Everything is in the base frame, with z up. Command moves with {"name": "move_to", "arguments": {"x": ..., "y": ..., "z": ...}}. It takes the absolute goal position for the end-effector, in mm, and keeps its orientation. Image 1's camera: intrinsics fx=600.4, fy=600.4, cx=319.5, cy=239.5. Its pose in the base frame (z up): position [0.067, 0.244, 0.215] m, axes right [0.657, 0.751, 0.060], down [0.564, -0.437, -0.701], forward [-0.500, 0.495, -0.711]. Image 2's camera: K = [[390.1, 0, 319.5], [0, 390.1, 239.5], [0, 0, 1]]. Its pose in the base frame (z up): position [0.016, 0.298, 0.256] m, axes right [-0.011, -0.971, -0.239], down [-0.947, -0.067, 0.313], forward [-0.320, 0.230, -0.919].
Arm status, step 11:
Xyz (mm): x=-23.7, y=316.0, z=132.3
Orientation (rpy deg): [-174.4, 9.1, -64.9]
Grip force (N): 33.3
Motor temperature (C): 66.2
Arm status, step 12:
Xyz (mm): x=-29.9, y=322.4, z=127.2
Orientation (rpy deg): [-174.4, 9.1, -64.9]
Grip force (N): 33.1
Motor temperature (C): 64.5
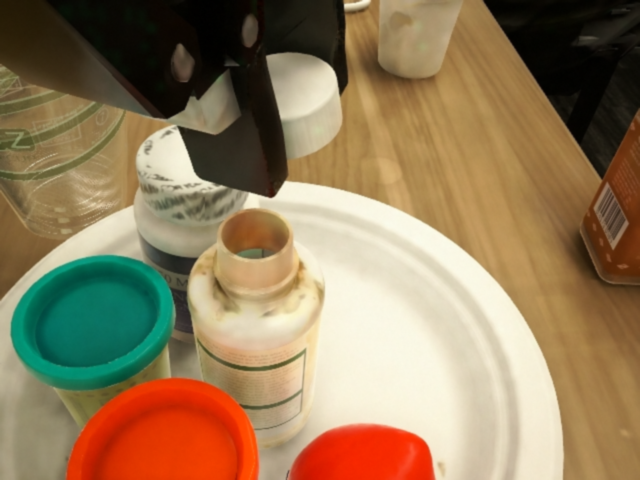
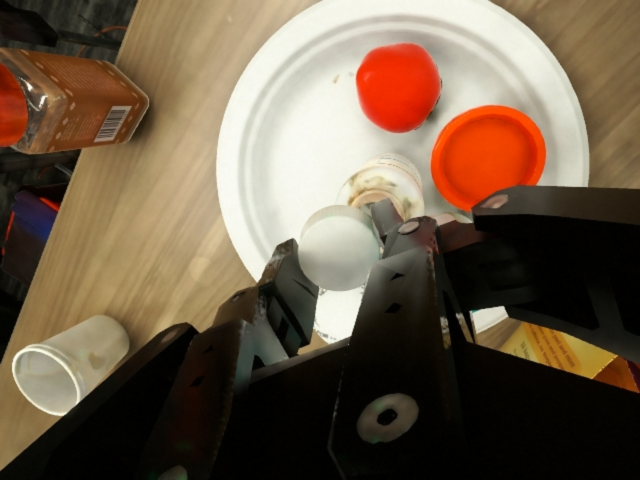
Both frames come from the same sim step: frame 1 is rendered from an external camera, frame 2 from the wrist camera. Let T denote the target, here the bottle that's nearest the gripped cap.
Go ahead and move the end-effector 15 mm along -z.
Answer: {"name": "move_to", "arguments": {"x": -29.9, "y": 322.4, "z": 112.2}}

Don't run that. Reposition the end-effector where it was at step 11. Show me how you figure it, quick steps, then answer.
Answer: Now at x=-29.9, y=322.4, z=127.2
Move by x=6.2, y=-6.4, z=5.1
x: -29.9 + 6.2 = -23.7
y: 322.4 - 6.4 = 316.0
z: 127.2 + 5.1 = 132.3
Final answer: {"name": "move_to", "arguments": {"x": -23.7, "y": 316.0, "z": 132.3}}
